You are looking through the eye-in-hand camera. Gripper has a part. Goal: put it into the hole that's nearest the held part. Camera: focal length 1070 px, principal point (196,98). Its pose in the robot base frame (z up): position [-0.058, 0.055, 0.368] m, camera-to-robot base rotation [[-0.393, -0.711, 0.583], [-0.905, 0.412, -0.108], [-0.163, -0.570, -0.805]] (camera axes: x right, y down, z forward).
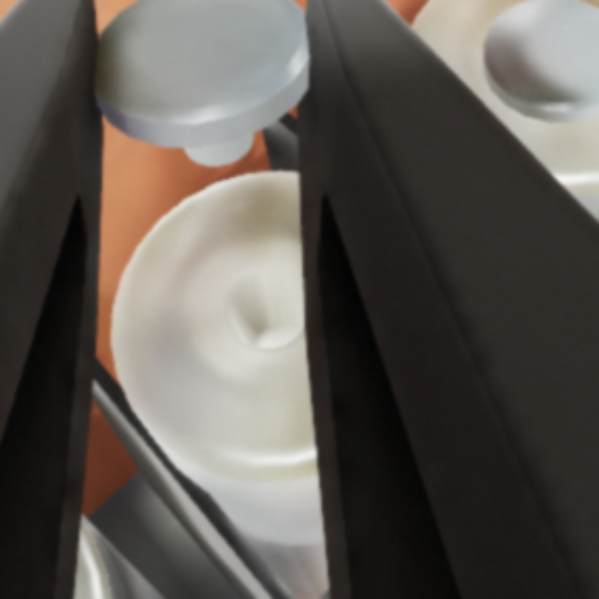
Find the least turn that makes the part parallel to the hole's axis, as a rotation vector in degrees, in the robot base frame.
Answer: [-5, -13, 0]
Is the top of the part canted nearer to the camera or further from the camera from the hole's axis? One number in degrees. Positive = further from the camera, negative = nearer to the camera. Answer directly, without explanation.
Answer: 13
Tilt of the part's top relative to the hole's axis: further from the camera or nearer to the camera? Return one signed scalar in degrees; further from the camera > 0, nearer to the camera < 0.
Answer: 13
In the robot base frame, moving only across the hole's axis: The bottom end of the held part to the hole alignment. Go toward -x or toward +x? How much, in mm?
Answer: 2 mm +x
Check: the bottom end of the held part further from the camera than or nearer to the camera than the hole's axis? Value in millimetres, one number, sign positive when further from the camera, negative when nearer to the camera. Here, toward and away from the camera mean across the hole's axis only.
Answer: -2
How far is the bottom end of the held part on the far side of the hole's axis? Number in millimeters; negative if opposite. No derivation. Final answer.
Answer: -2
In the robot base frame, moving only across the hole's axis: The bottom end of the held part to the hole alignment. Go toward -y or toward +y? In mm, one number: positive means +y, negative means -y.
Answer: -1
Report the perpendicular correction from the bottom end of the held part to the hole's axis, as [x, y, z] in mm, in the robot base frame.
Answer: [1.6, -0.7, 0.0]
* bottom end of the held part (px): (218,141)
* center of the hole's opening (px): (267,307)
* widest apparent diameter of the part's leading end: 72 px
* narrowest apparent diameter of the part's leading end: 49 px
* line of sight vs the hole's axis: 25 deg
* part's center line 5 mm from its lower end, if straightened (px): (208,103)
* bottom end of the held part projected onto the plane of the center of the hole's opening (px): (268,324)
